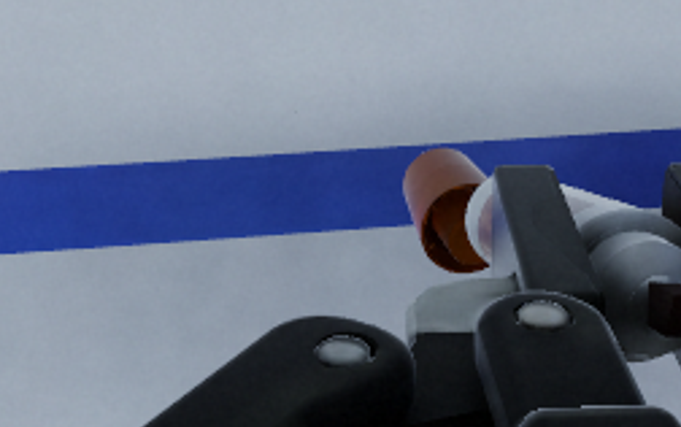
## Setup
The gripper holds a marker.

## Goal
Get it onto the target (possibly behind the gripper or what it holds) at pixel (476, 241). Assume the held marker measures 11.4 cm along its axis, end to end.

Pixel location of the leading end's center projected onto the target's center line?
(482, 253)

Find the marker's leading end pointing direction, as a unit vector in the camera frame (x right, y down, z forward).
[-0.01, 0.02, 1.00]

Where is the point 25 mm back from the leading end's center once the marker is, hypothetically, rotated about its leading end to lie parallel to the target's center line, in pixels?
(558, 284)

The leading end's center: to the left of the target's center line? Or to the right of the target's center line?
Right

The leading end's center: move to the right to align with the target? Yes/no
No

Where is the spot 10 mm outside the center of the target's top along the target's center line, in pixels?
(490, 266)

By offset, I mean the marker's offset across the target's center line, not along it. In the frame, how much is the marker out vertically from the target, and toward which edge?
5.9 mm, toward the top edge

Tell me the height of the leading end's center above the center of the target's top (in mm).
4.7

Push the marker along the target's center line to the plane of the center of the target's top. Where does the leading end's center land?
(507, 209)

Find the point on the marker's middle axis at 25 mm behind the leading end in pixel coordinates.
(537, 233)

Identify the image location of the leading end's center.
(514, 220)

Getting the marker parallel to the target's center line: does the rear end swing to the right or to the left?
Right

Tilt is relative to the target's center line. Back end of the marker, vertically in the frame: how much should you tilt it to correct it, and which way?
20°, down

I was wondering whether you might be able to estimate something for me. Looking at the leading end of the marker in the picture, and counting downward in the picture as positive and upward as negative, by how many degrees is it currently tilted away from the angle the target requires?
+20°

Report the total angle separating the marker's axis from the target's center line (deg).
21
